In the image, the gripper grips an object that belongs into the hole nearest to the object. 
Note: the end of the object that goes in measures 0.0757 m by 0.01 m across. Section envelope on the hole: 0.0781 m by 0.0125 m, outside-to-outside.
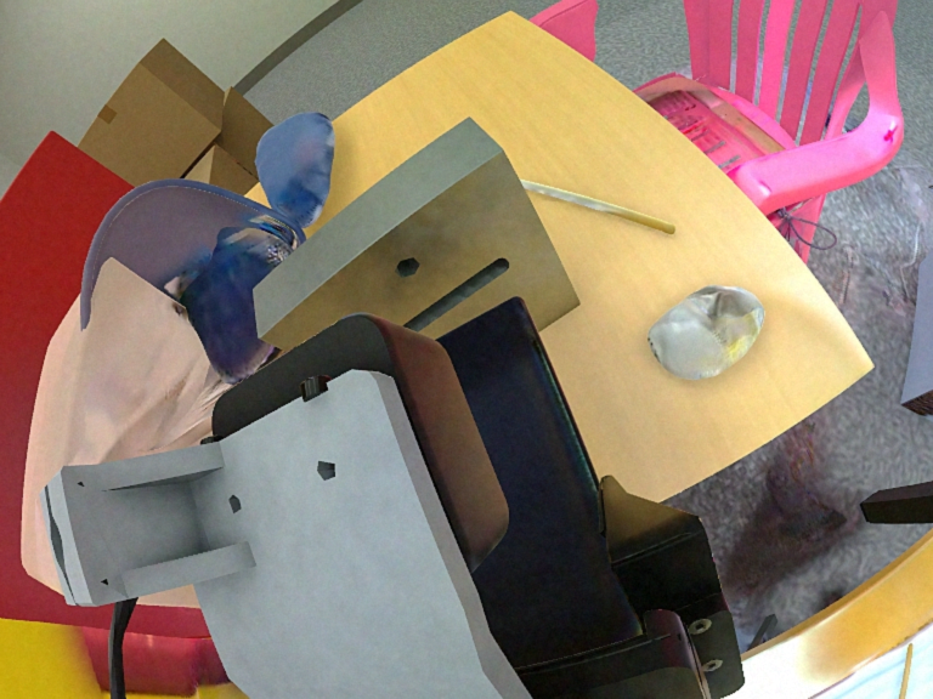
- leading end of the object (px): (456, 331)
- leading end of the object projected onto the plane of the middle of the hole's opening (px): (444, 307)
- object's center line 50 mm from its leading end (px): (478, 414)
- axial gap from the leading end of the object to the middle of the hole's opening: 0.0175 m

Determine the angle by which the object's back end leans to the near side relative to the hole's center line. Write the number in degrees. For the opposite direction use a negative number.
9

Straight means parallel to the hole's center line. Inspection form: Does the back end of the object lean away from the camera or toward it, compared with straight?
The back end leans 9° toward the camera.

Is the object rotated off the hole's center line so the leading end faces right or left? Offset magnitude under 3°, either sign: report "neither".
right

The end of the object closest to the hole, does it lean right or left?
It leans right.
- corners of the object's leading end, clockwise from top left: (393, 360), (517, 292), (523, 301), (402, 367)
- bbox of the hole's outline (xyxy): [385, 259, 508, 345]
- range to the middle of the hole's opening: 22.8 cm
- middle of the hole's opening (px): (446, 303)

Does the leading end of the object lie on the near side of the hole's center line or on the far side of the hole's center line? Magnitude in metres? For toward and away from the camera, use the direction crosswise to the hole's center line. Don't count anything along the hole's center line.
far side, 0.0020 m

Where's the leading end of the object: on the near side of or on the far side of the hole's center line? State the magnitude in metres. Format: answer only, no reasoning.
far side, 0.0020 m
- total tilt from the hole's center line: 13°
